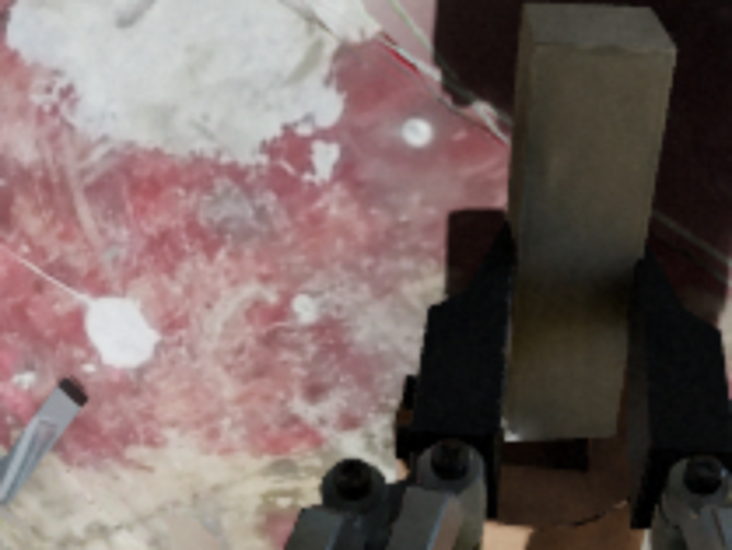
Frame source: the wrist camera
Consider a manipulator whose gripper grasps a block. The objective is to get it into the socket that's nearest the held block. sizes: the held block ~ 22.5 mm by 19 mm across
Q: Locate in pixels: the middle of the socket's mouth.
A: (527, 426)
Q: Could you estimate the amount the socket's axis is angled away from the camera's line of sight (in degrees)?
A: 46°
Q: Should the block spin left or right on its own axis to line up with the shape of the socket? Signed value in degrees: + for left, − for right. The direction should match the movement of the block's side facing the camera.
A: 12
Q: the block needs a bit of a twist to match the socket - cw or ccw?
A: cw
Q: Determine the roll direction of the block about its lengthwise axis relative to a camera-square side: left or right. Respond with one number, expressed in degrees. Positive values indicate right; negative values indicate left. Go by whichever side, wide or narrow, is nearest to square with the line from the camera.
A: 12
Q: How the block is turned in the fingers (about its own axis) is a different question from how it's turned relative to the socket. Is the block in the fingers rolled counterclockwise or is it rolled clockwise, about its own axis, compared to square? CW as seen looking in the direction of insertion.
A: counterclockwise
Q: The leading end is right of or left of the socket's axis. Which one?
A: right
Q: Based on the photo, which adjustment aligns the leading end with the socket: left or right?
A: left
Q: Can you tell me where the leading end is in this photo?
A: (553, 408)
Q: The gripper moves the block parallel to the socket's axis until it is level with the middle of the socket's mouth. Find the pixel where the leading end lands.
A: (551, 430)
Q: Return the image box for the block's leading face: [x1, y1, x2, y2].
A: [495, 376, 614, 442]
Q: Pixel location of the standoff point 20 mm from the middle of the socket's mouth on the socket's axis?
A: (532, 354)
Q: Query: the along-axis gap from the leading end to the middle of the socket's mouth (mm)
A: 6 mm
